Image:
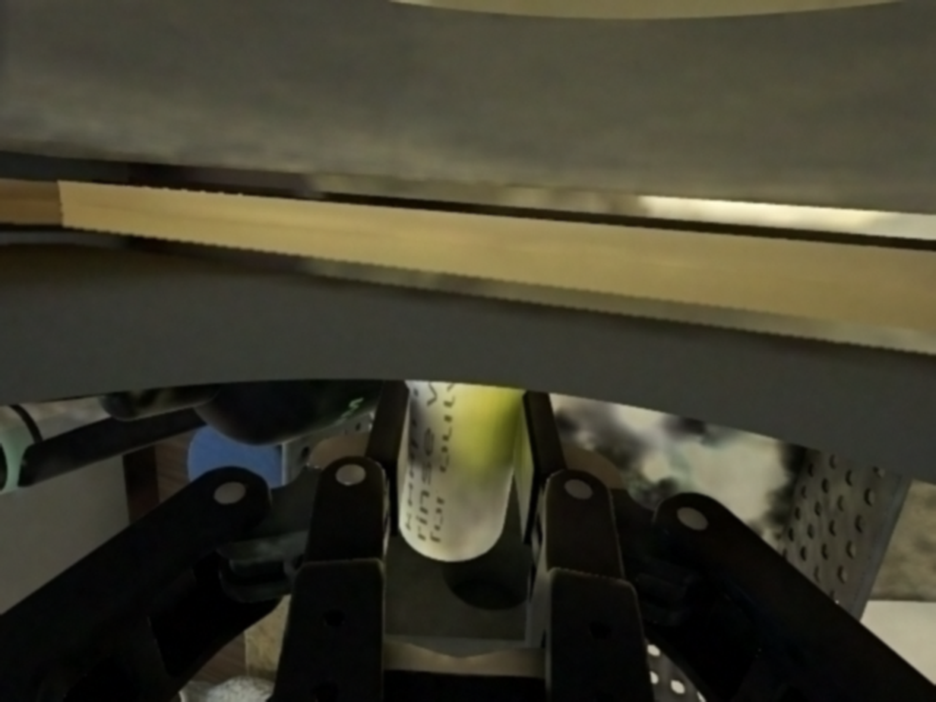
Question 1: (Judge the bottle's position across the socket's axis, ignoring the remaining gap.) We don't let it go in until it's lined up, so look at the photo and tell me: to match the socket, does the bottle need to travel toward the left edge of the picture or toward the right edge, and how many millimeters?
Toward the right edge, 14.1 mm

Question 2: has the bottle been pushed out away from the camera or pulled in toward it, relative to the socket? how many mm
pulled in toward the camera, 3.6 mm

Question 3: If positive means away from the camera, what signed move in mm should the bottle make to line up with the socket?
+3.6 mm

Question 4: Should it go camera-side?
No.

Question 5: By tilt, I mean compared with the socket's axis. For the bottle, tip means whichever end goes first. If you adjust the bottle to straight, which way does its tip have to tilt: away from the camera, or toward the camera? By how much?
Away from the camera, 4 degrees

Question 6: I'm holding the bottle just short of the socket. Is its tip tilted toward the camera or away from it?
Toward the camera.

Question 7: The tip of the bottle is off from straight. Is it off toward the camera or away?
toward
